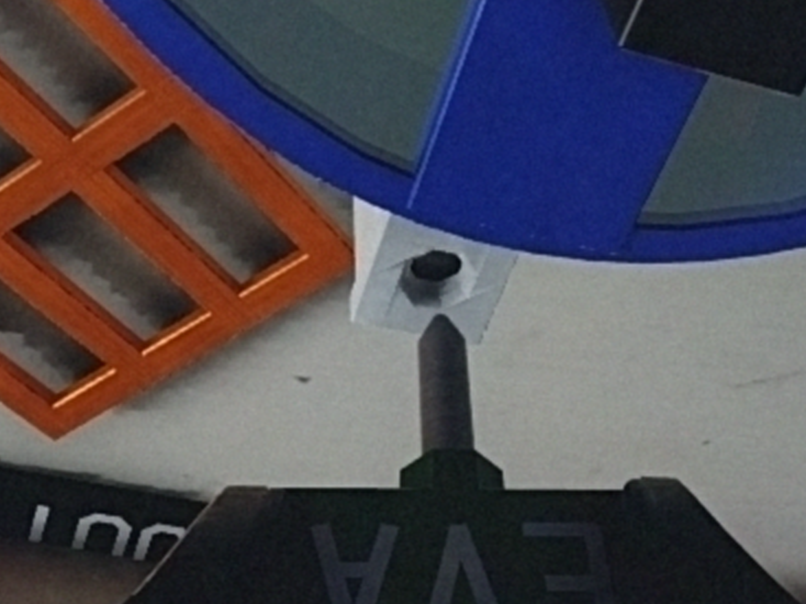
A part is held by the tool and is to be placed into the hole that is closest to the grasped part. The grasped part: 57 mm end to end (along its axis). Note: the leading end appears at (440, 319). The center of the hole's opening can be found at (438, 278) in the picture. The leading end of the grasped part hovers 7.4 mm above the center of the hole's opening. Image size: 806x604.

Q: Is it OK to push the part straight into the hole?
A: Yes. It's lined up and straight, so guide it straight in.
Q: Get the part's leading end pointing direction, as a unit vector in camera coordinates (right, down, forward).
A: [-0.08, -0.64, 0.76]
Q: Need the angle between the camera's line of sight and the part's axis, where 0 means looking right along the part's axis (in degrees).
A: 40.7 deg
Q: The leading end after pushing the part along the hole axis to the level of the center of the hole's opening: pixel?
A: (436, 281)
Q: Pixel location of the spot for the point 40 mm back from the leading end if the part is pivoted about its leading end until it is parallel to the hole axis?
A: (467, 581)
